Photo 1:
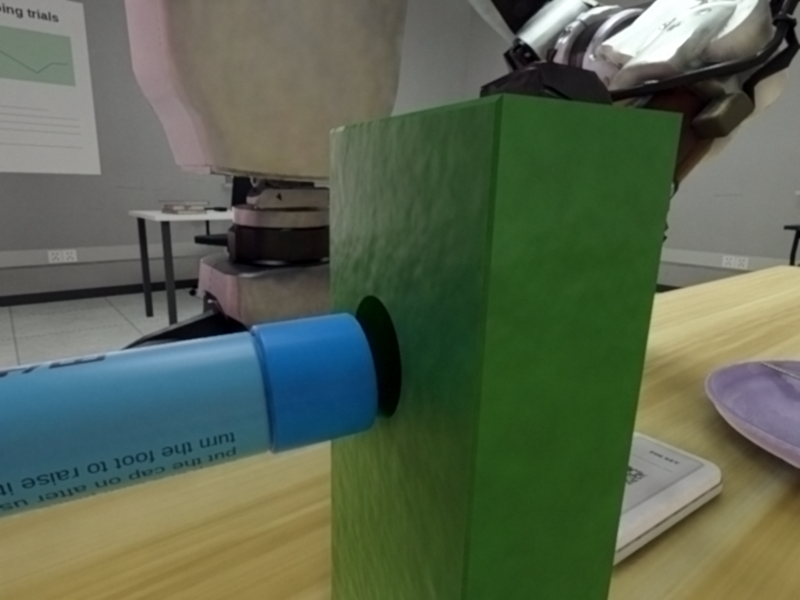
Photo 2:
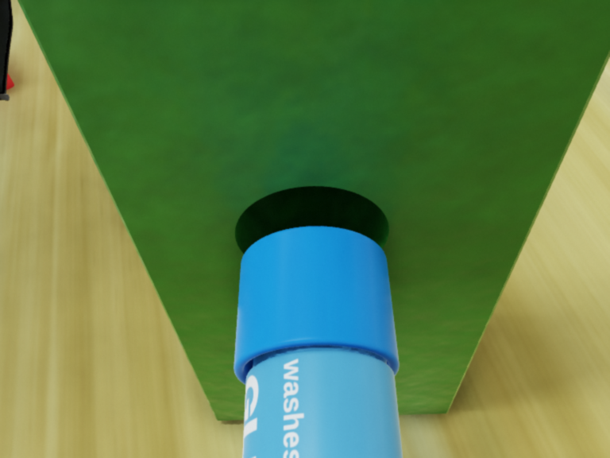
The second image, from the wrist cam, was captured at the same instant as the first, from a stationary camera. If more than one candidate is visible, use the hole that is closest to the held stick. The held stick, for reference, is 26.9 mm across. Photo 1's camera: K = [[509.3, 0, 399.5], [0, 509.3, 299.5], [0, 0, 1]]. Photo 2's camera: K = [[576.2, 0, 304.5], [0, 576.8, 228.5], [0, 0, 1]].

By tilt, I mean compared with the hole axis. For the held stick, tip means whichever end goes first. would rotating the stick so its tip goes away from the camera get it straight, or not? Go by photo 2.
yes
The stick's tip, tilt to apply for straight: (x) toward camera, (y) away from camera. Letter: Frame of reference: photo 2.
y
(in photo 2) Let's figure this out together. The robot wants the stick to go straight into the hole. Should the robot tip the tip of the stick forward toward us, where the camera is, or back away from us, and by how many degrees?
Back away from us, 3 degrees.
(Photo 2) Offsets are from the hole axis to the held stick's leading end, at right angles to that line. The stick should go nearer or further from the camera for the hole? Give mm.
Nearer, 2.7 mm.
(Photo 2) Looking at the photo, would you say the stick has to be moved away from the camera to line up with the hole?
No
